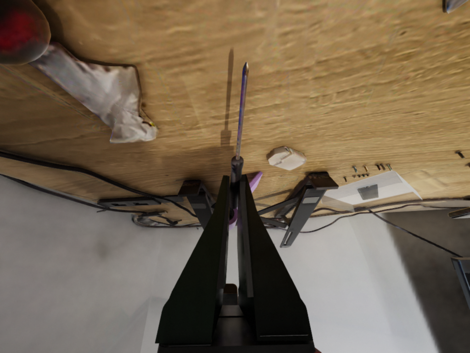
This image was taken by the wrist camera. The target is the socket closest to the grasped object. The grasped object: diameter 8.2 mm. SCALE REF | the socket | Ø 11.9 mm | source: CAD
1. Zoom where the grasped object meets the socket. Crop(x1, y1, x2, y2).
crop(180, 160, 280, 260)
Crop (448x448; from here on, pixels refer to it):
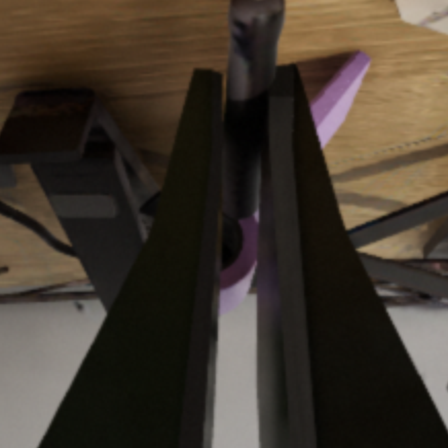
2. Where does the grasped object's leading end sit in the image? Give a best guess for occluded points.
[239, 203]
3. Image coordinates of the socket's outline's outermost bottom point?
[209, 266]
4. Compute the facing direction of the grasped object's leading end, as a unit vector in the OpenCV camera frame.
[-0.06, 0.64, 0.77]
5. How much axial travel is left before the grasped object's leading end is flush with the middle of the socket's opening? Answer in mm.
Can't tell exactly from nearly end-on: roughly 8 to 23 mm. A side view would settle it.
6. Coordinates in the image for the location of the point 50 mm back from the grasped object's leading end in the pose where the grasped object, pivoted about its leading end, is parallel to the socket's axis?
[252, 97]
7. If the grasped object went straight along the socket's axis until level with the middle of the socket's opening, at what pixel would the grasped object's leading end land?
[236, 222]
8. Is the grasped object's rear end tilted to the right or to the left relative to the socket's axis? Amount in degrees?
right, 1 deg
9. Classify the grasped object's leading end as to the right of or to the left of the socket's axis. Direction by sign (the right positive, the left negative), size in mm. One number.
6
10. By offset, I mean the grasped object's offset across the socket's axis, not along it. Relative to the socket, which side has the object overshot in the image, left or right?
Right
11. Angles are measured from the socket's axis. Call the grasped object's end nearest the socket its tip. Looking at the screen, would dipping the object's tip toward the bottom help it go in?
No
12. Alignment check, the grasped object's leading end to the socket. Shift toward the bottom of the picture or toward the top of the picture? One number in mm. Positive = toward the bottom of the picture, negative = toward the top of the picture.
4
